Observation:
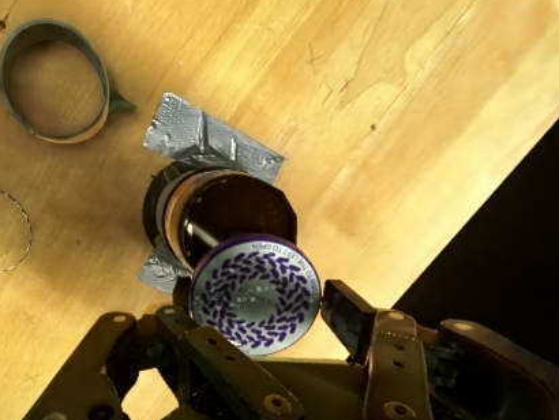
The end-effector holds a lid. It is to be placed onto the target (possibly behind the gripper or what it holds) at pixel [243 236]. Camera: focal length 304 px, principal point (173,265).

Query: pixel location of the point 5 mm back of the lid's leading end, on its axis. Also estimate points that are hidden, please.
(253,298)
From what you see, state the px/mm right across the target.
1.8
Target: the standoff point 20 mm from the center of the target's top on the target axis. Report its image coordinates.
(257,243)
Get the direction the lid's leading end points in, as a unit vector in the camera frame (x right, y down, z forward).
[0.07, -0.31, 0.95]
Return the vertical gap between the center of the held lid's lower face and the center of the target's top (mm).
7.6 mm
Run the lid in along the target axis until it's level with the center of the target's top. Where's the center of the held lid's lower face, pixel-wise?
(247,290)
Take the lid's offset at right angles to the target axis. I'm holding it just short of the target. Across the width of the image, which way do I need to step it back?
To the left.
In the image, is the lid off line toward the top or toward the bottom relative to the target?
Toward the bottom
